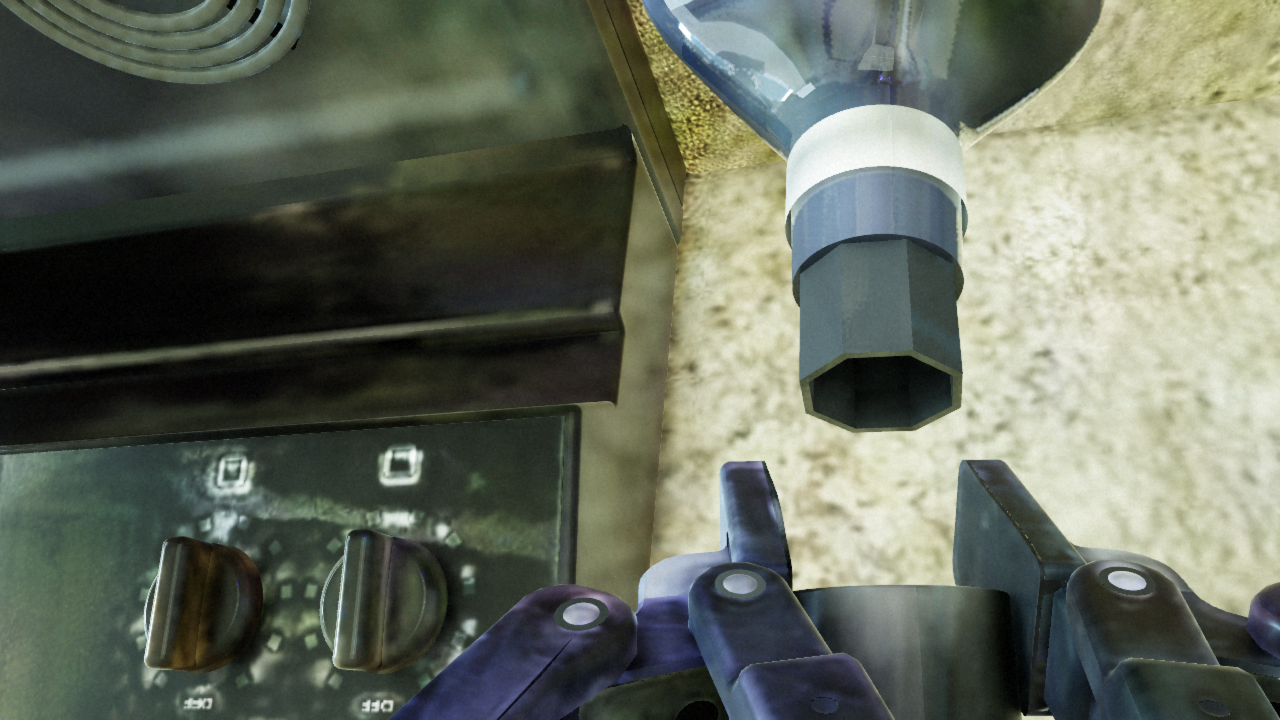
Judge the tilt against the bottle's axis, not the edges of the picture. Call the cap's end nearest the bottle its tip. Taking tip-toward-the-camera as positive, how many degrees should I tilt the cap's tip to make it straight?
-15.1 degrees
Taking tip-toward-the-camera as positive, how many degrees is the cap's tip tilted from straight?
15.1 degrees
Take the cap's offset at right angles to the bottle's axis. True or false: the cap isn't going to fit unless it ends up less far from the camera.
False
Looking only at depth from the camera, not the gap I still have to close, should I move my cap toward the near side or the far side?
Toward the far side.
